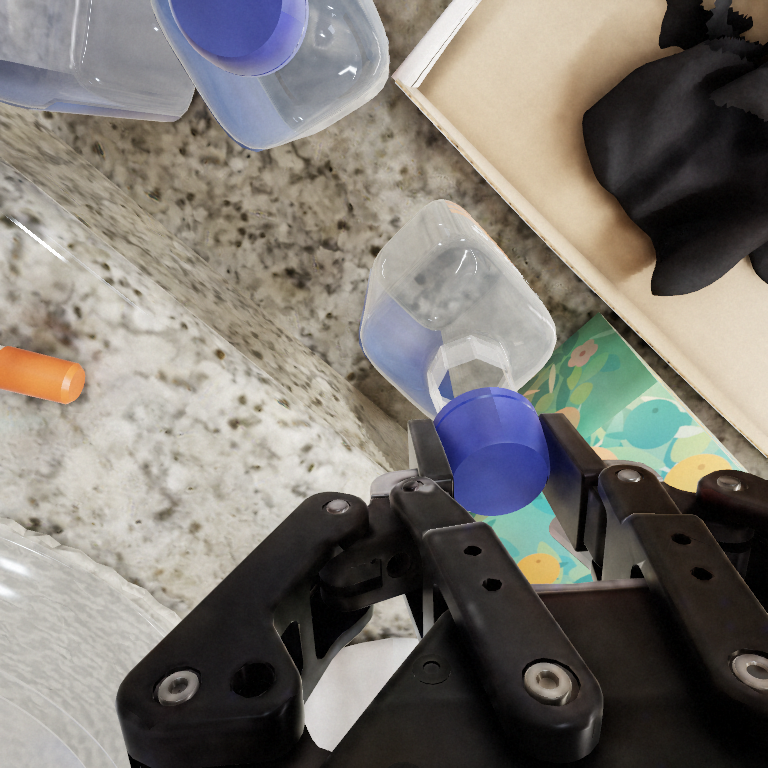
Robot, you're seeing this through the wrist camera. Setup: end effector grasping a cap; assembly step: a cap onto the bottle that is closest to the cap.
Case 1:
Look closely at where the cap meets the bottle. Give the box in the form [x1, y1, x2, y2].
[370, 280, 620, 530]
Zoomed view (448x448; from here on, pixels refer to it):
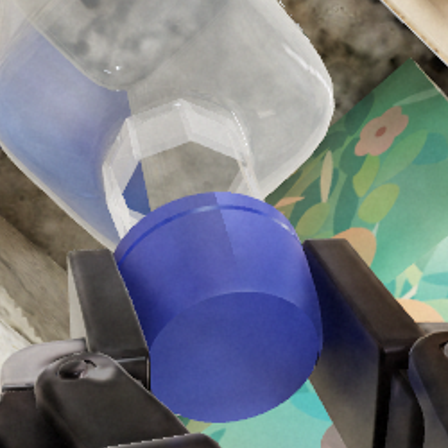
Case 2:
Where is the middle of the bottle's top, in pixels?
(186, 206)
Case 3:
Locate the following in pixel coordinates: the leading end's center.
(203, 270)
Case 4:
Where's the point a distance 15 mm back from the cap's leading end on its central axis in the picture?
(223, 330)
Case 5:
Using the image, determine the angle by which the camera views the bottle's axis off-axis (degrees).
25
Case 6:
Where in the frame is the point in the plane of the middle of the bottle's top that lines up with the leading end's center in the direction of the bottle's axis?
(197, 251)
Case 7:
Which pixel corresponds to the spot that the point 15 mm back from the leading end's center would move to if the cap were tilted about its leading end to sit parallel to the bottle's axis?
(216, 317)
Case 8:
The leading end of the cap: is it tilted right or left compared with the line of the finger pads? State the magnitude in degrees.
1 degree left
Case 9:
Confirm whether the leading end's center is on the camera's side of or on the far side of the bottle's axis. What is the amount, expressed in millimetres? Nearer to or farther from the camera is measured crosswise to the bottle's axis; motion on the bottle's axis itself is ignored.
9 mm to the far side
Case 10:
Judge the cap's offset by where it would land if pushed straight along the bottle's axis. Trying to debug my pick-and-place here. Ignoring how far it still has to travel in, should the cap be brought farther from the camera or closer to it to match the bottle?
Closer
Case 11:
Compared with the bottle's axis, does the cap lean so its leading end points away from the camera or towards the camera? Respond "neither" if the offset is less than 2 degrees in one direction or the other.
Towards
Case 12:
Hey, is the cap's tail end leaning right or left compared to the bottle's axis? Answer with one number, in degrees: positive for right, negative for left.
1
